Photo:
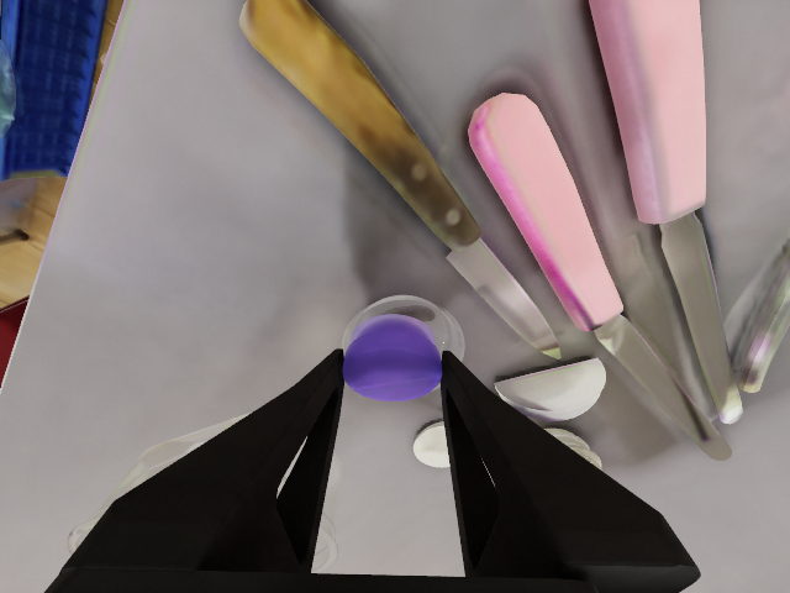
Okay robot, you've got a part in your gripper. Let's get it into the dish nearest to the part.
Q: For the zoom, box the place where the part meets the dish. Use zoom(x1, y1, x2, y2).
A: zoom(250, 190, 530, 470)
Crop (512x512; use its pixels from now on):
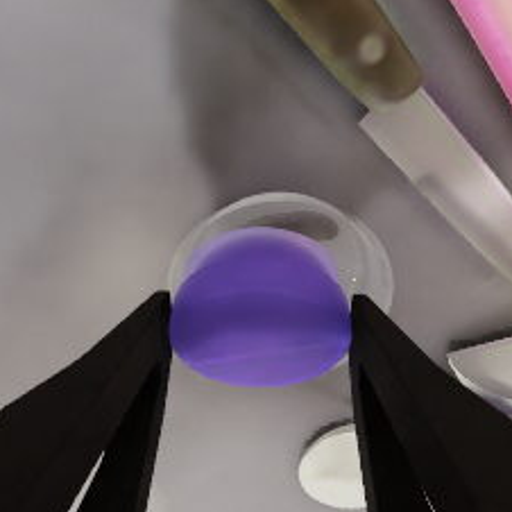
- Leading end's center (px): [261, 278]
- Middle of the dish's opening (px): [279, 295]
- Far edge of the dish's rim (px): [282, 375]
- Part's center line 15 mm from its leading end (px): [260, 332]
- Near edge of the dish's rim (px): [277, 200]
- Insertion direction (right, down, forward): [-0.01, -0.44, 0.90]
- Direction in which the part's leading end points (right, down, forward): [0.02, -0.68, 0.73]
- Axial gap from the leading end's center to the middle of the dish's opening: 6 mm
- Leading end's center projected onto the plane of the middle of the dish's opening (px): [261, 264]
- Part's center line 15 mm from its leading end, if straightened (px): [262, 318]

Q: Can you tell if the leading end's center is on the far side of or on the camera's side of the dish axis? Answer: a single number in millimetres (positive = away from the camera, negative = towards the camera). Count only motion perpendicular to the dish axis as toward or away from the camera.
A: -10

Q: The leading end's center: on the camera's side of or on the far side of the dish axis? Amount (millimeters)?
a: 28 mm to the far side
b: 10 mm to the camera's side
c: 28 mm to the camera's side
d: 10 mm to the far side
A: b

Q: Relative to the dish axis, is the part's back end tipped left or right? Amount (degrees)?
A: Left, 2 deg

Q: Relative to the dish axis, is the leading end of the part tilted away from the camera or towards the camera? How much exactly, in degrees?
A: Towards, 17 deg

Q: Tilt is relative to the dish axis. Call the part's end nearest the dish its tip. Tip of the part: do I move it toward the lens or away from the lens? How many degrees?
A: Away from the lens, 17°
